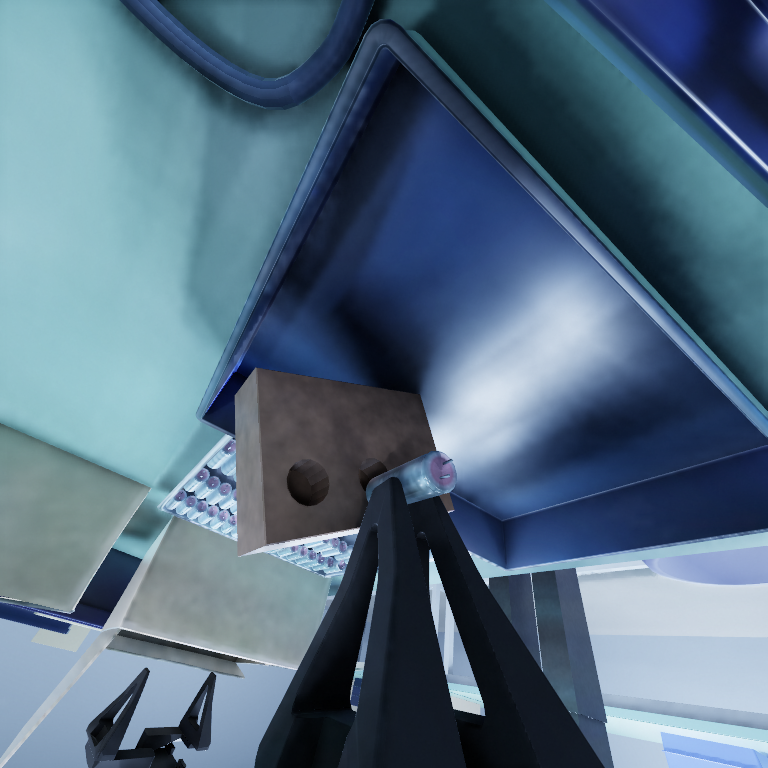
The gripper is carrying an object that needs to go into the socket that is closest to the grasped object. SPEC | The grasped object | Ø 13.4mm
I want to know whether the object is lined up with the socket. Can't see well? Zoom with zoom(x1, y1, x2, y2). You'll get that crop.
zoom(350, 430, 500, 580)
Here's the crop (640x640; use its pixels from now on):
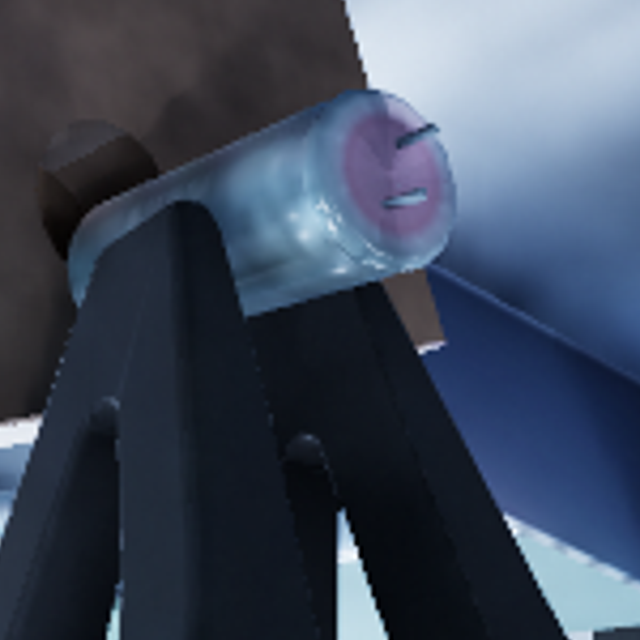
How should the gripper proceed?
Tilt the object's rear end 10.0° farther from the camera, pivoting on its leading end. Shift the object 6.8 mm up in the image and 4.4 mm farther from the camera. Then guide it straight in.
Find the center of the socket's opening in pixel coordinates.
(107, 202)
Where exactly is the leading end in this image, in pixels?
(126, 272)
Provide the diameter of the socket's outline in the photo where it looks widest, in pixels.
177 px
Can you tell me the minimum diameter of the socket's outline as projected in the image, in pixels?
129 px
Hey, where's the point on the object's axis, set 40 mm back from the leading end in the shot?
(388, 175)
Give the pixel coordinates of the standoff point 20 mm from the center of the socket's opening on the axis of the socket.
(237, 140)
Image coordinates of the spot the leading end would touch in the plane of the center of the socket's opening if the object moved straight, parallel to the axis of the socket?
(102, 282)
